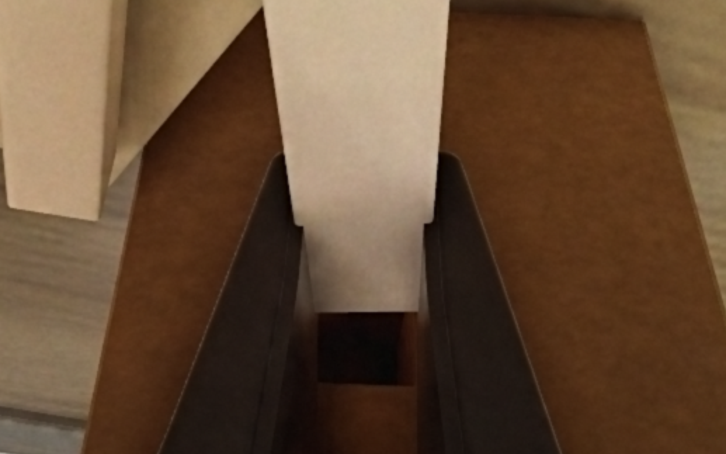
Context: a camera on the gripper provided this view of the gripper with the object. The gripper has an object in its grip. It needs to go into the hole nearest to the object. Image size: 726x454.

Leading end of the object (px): (366, 265)
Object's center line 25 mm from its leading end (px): (359, 60)
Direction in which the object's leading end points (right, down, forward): [0.07, 0.61, 0.79]
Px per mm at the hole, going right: 9.7
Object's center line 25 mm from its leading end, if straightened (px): (394, 63)
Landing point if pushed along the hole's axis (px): (356, 340)

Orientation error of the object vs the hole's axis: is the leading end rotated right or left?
Right

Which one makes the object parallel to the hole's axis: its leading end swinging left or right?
Left

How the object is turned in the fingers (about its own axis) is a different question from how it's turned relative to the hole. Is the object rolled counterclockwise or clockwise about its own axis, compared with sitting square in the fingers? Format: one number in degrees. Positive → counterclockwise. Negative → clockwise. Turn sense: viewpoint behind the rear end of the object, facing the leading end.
1

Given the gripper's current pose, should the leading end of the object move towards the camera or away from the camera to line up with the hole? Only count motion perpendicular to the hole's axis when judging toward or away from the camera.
Away

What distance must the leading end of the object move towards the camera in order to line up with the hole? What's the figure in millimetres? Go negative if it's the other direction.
-2
